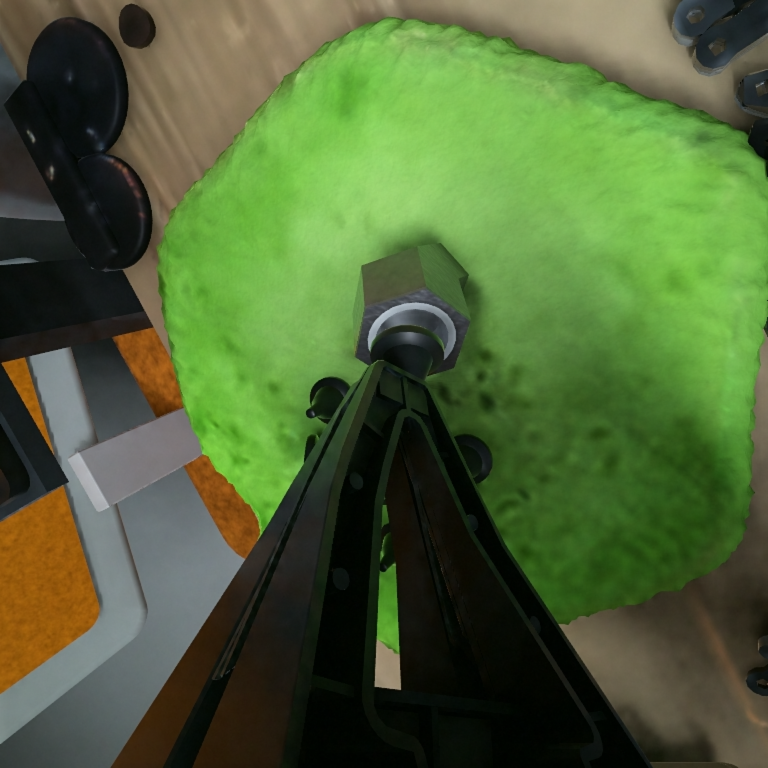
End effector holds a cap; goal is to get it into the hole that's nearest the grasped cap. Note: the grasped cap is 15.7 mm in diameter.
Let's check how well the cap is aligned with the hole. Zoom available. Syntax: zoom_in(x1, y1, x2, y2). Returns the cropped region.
zoom_in(310, 220, 500, 410)
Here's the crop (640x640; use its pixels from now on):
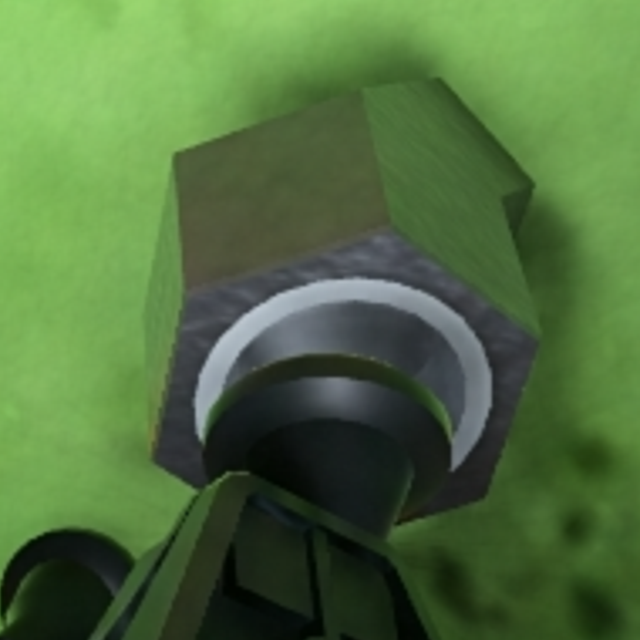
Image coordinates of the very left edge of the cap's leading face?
(204, 435)
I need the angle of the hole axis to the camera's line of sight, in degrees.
38°
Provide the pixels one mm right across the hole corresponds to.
14.3
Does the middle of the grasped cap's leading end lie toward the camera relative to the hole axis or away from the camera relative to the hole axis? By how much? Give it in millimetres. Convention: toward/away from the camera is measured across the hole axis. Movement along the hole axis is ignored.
Toward, 6.9 mm
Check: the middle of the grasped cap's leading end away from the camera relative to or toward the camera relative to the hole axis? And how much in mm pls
Toward, 6.9 mm
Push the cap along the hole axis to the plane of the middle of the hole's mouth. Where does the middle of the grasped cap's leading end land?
(311, 327)
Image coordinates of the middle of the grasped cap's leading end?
(327, 427)
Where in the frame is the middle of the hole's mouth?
(343, 403)
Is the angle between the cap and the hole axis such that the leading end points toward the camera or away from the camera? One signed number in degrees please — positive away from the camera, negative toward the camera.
-12
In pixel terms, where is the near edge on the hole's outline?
(327, 302)
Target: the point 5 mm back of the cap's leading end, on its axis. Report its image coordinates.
(326, 488)
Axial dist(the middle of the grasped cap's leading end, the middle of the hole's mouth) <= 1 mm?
No
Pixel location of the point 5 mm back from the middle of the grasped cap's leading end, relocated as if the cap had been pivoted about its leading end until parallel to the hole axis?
(335, 476)
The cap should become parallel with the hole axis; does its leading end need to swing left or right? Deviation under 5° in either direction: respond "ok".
Left
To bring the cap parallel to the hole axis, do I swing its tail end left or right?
Right
